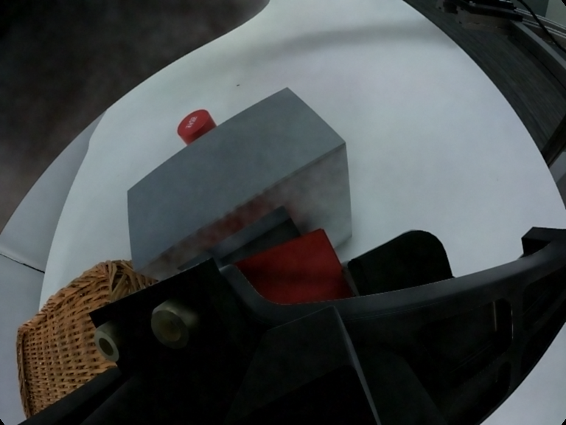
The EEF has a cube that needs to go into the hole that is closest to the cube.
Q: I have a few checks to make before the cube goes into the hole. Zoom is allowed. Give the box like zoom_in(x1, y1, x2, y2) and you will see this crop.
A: zoom_in(150, 80, 470, 400)
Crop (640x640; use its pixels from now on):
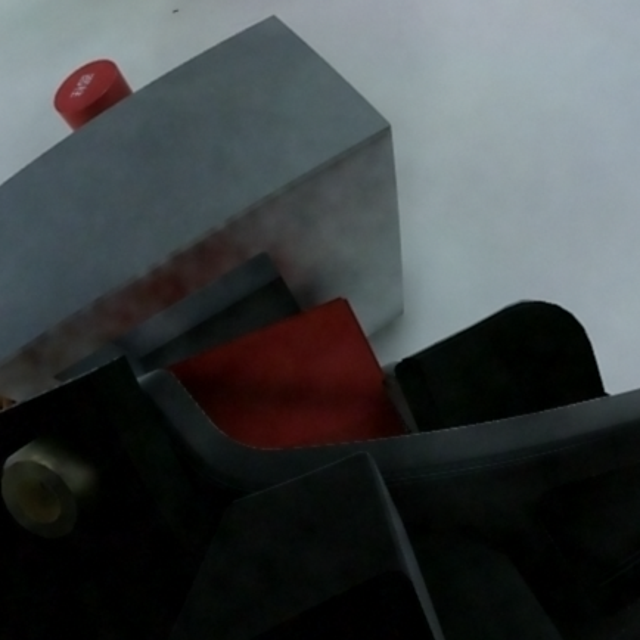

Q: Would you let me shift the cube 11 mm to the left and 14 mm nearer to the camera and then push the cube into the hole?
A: No. Tilt the cube's tail end 5° to the right, pivoting on its leading end. Twist it 7° anticlockwise, as seen from its tail end. Then make that move, and guide it straight in.

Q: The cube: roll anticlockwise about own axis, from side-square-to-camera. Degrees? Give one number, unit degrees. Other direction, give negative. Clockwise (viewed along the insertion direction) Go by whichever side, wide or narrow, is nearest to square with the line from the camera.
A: +3

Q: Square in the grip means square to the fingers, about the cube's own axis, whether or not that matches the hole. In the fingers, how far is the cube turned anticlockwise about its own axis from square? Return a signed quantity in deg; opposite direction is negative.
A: -7

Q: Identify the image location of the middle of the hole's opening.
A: x=201, y=354

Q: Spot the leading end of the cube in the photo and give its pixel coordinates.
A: x=256, y=369

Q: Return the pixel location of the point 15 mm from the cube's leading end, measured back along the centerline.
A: x=277, y=422

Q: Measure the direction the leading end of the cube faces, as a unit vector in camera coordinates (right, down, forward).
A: [-0.35, -0.80, 0.49]

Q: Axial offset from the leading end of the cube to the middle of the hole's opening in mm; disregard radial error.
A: 4 mm

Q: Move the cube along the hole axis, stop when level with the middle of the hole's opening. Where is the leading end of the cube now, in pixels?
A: x=250, y=356

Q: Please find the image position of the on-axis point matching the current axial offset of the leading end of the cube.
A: x=208, y=368
